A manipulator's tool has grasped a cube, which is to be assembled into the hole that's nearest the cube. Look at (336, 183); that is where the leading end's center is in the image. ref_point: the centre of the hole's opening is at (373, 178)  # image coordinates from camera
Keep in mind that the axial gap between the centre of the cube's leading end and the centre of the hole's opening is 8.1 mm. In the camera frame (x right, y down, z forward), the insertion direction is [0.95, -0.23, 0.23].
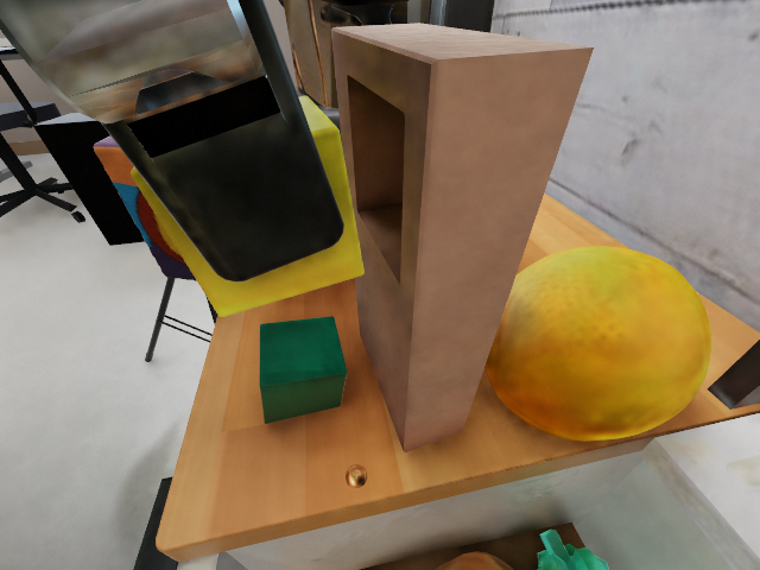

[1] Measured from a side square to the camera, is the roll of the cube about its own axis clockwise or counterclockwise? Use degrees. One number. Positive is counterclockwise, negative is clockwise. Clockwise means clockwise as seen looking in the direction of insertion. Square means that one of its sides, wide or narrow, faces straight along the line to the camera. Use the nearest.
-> -23

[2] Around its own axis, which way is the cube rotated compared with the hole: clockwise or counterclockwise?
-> Counterclockwise

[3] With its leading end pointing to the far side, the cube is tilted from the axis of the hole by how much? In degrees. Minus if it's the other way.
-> -1

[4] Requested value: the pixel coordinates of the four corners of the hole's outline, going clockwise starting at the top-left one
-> (346, 73), (405, 113), (400, 285), (357, 211)

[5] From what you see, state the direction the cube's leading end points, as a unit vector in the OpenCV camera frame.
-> [0.94, -0.29, 0.18]

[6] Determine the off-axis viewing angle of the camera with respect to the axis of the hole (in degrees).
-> 75°

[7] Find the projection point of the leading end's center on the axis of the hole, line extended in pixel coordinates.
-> (336, 184)

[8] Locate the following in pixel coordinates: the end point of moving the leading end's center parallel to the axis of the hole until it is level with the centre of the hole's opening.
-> (372, 177)
